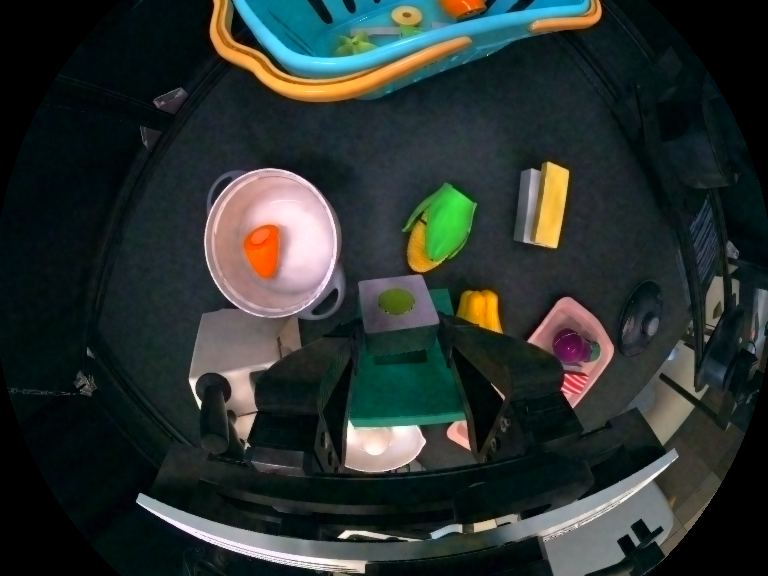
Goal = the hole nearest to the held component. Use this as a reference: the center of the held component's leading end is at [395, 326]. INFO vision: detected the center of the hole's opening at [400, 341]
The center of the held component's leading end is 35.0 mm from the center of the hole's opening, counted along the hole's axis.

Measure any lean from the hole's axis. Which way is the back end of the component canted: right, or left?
It's canted right.

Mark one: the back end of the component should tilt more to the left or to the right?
left

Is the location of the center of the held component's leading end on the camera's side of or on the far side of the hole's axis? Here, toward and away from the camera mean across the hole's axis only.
Camera's side

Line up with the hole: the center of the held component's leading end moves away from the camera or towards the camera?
Away

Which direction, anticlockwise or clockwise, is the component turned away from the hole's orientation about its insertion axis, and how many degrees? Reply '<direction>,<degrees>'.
anticlockwise,8

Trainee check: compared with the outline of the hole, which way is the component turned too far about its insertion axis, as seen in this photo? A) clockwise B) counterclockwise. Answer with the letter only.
B

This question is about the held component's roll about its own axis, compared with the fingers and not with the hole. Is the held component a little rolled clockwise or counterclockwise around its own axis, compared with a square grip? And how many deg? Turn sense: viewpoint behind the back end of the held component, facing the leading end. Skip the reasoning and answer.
7° counterclockwise

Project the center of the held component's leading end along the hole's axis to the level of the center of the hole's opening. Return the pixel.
[398, 359]

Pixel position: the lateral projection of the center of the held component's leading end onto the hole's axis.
[397, 307]

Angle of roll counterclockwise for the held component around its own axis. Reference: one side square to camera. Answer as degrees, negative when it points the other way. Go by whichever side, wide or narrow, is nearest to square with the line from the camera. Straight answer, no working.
12

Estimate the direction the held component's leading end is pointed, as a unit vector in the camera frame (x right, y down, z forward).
[0.02, 0.73, 0.69]

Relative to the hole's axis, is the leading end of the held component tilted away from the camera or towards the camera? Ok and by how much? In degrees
1° away

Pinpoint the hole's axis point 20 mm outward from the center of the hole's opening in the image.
[398, 323]

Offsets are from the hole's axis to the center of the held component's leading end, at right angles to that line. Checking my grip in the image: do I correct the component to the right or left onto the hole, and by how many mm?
Right, 2 mm

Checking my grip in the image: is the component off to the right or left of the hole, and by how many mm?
Left, 2 mm
